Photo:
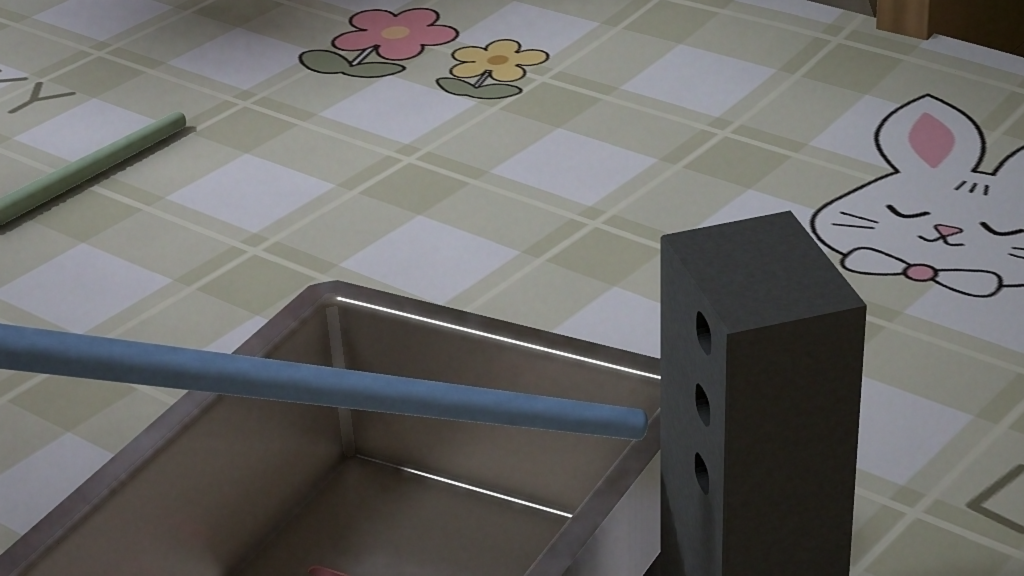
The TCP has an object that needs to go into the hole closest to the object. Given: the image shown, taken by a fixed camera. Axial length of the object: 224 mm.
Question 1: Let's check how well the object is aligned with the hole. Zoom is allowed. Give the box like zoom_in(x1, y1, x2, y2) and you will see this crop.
zoom_in(500, 290, 750, 540)
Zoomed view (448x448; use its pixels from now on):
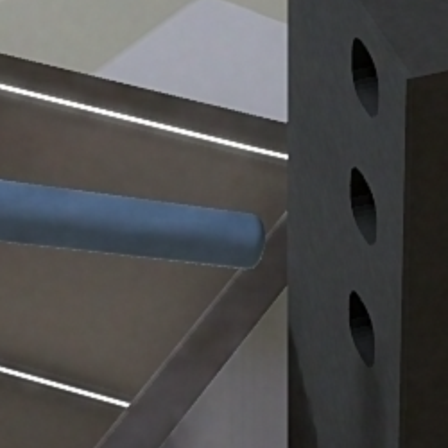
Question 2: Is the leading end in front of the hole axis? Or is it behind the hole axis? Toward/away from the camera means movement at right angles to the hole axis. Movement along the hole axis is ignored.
behind
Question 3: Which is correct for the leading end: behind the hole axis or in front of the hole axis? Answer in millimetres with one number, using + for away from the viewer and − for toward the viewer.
2.0
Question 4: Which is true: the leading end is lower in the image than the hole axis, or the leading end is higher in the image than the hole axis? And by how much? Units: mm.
lower, 1.4 mm
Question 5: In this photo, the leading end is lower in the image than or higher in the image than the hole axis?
lower
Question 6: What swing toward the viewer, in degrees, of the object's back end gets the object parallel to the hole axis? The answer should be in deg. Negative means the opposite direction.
0.3
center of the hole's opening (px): (363, 206)
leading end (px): (261, 243)
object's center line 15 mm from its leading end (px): (110, 224)
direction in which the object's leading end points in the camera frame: [0.98, 0.13, 0.18]
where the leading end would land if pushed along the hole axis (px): (360, 221)
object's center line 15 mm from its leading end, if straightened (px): (113, 274)
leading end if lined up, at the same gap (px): (264, 227)
